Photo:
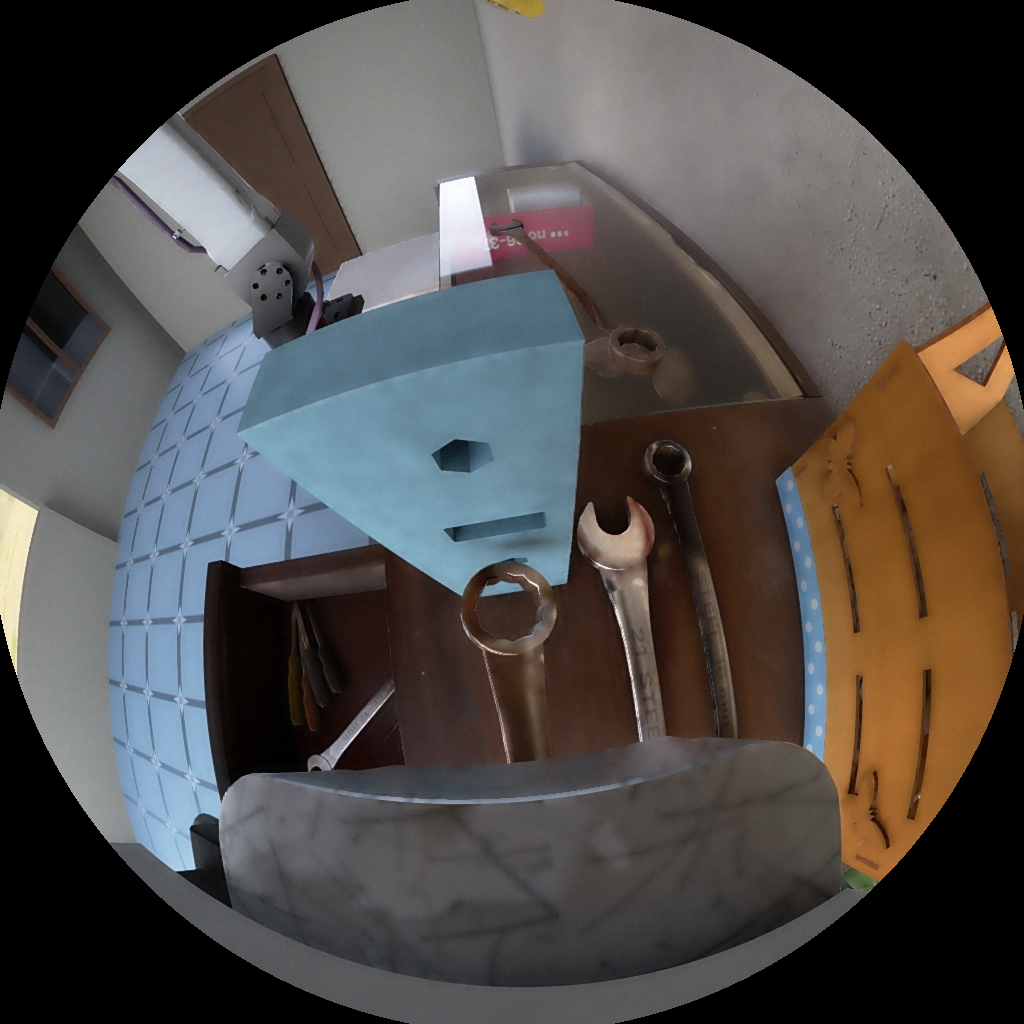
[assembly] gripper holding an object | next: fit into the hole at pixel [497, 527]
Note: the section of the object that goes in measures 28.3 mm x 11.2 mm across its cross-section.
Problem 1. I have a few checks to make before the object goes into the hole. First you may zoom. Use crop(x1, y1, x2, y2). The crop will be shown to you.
crop(320, 490, 650, 820)
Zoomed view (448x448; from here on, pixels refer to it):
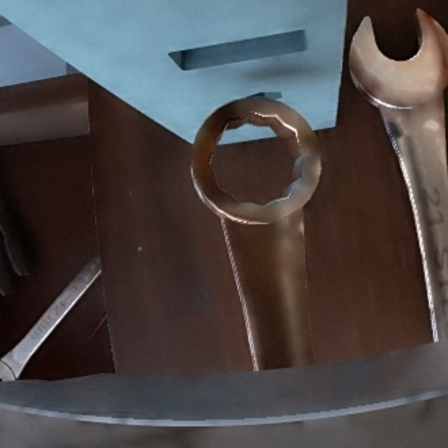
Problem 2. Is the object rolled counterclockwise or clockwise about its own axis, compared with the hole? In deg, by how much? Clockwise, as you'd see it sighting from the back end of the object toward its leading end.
15° clockwise
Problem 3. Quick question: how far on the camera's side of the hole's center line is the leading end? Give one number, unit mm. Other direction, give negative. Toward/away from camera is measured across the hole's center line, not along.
-15
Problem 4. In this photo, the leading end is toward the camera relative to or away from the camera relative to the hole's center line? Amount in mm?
15 mm away
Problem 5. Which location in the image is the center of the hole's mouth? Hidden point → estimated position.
(240, 51)
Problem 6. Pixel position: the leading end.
(246, 102)
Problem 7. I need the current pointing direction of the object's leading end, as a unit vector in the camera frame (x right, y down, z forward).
[-0.14, -0.91, 0.40]
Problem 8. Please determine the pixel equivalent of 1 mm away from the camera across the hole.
1.6
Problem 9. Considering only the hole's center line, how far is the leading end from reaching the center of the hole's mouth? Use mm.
8 mm
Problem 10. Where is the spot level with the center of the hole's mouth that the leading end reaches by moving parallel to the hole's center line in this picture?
(242, 72)
